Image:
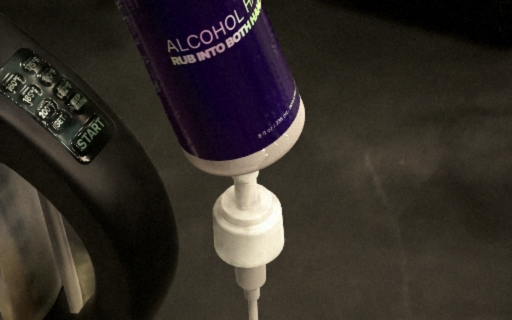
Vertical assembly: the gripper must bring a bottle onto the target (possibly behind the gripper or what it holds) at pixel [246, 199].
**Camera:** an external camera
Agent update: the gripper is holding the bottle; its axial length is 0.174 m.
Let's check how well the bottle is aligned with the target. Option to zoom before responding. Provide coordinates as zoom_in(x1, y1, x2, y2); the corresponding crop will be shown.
zoom_in(150, 0, 420, 270)
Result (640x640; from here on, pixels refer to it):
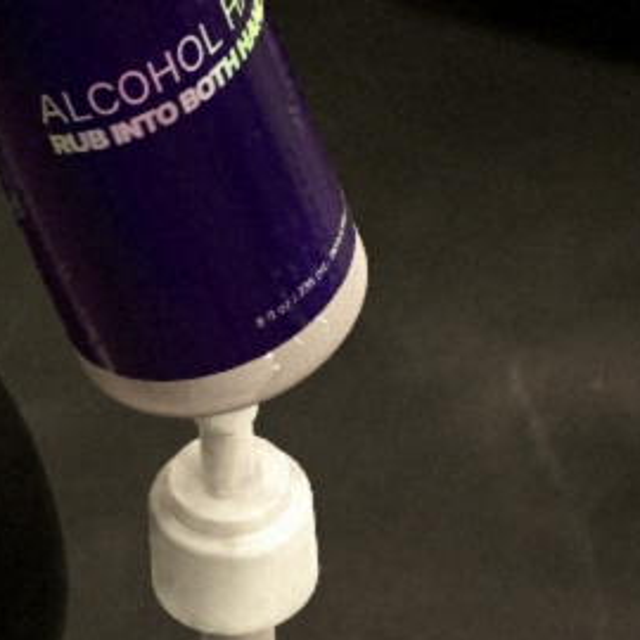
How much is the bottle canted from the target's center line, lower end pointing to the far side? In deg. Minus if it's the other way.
-2
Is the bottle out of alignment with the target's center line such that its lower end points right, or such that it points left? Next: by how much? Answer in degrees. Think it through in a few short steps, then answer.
Lower end at (228, 320)
50 mm back along its center line: (128, 84)
If it were straight, that would be at (213, 79)
The difference has a component of 84.8 px left
At about 6.77 px/mm, that's 84.8 / 6.77 = 12.5 mm
Its top leans asin(12.5 / 50) = 14° that way, so its lower end points right
Final answer: 14° right
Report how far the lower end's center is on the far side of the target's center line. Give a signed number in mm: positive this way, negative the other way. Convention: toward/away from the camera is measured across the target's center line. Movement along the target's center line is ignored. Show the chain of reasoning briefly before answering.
Lower end at (228, 320), target at (228, 472)
Gap along the axis ≈ 34.1 mm
Pushed straight on, it lands at (238, 471)
Its miss has a component of 0.8 px to the far side
Scale that way ≈ 4.5 px/mm
Offset = 0.8 / 4.5 = 0.2 mm
Final answer: 0.2
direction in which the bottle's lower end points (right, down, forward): [0.29, 0.69, 0.66]
